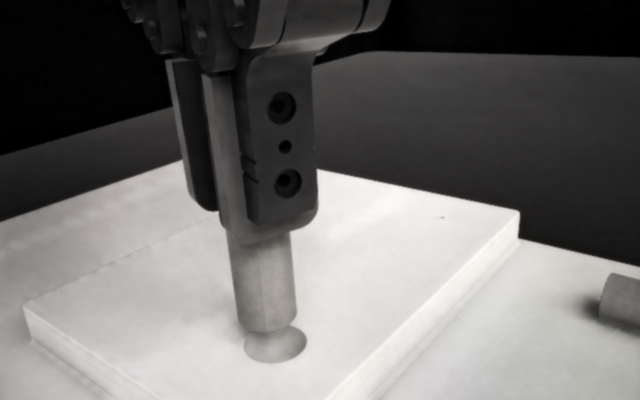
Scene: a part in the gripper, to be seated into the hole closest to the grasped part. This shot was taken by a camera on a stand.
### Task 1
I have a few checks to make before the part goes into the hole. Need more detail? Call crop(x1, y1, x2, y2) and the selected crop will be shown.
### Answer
crop(180, 230, 350, 400)
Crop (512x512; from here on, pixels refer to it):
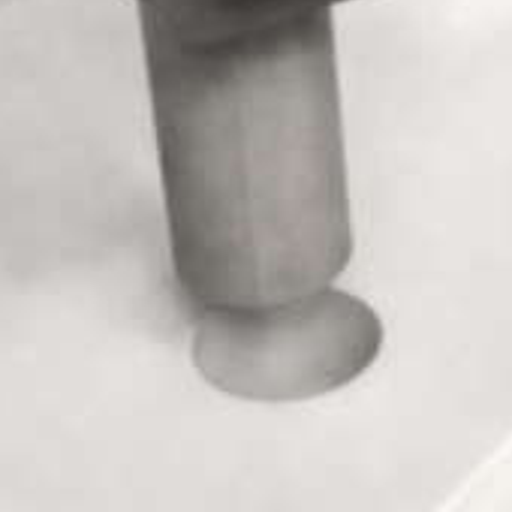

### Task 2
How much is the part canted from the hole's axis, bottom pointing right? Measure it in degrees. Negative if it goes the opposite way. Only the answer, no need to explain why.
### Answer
0

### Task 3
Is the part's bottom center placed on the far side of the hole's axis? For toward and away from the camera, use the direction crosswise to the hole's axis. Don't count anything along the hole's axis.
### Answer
Yes

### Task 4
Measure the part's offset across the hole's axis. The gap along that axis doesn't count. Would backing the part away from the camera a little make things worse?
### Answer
Yes
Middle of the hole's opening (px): (286, 338)
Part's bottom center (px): (264, 257)
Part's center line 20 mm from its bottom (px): (241, 59)
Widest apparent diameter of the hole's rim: 190 px
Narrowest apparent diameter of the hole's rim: 114 px
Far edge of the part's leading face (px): (259, 208)
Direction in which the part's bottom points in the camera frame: [0.06, 0.92, 0.39]

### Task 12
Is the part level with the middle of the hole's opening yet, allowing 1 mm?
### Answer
No
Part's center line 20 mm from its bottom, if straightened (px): (243, 58)
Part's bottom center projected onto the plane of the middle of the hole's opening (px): (270, 316)
